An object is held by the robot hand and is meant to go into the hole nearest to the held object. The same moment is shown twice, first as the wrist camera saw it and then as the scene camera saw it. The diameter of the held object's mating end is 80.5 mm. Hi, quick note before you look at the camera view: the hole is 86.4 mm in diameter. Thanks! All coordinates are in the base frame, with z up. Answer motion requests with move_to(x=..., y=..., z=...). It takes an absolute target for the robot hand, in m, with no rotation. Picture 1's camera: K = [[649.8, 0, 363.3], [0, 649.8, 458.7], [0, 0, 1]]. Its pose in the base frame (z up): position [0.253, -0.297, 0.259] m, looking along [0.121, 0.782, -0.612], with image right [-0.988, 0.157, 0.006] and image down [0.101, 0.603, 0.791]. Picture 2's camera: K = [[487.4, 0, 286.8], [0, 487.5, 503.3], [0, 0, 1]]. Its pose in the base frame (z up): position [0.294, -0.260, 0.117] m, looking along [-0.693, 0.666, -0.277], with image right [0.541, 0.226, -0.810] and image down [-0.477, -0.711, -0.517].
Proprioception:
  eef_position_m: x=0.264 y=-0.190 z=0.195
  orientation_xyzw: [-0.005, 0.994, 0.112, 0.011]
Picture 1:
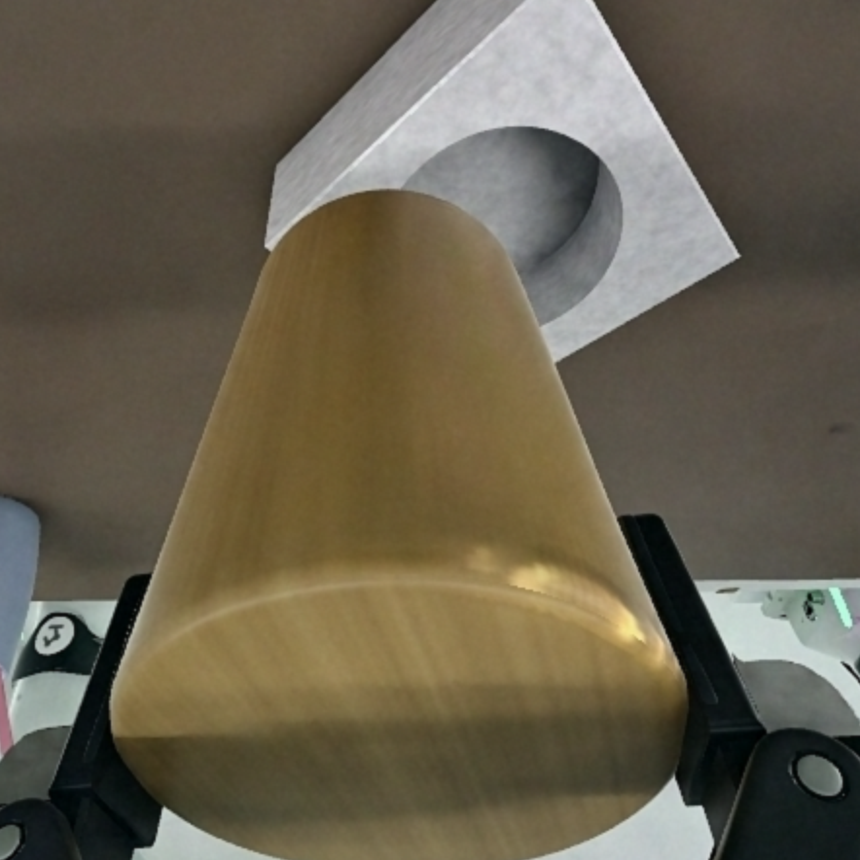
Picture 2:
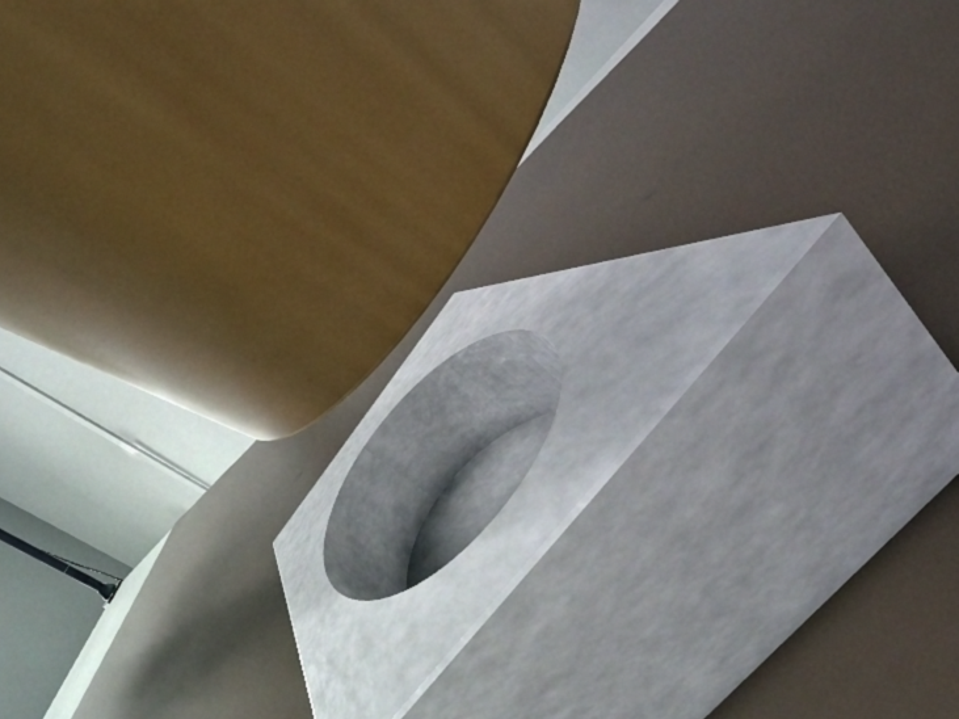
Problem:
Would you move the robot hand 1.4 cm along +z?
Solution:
move_to(x=0.264, y=-0.190, z=0.209)
